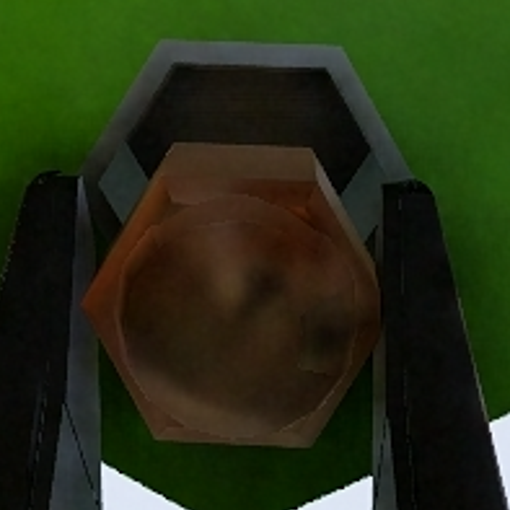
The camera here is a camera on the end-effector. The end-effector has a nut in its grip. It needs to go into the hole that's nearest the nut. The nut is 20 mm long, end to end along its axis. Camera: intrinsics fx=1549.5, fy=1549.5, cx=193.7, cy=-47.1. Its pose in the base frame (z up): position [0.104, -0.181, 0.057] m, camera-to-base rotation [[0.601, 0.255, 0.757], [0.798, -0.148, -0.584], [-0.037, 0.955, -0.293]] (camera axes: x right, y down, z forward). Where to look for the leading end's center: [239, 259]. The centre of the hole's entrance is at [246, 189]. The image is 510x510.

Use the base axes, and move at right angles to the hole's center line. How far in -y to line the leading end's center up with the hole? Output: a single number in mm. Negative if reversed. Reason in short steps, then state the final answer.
Move right ≈ 0.4 mm, along [0.58, 0.81, 0.00]
Move away from the camera ≈ -4.5 mm, along [0.43, -0.31, 0.85]
y: 0.4 × 0.81 + -4.5 × -0.31 = 1.7 mm
=> -1.7
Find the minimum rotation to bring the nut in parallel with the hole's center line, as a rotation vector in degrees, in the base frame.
[7, 11, 0]
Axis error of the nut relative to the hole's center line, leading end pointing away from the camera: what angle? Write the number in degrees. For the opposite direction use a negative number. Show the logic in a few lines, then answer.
If it were straight, the nut would be seen about 26° from end-on
It's seen about 13° from end-on
Its back end leans 26 - 13 = 13° toward the camera, so its leading end points away from the camera
=> 13
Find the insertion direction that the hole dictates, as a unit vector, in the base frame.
[0.69, -0.49, -0.53]
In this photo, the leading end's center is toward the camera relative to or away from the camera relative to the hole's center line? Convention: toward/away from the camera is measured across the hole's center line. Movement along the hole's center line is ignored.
Away
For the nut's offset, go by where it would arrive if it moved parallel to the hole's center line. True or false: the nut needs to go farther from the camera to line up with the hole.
False
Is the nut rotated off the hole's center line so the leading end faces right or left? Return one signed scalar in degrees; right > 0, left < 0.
0
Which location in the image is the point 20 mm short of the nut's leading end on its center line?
[234, 339]
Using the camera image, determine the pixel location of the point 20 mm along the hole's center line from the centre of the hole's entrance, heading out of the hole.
[243, 326]
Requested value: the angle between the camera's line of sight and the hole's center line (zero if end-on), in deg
24°
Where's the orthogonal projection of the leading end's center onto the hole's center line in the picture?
[246, 201]
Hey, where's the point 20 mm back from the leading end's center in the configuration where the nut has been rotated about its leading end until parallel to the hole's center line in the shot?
[235, 412]
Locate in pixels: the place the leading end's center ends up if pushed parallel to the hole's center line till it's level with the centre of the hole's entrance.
[240, 246]
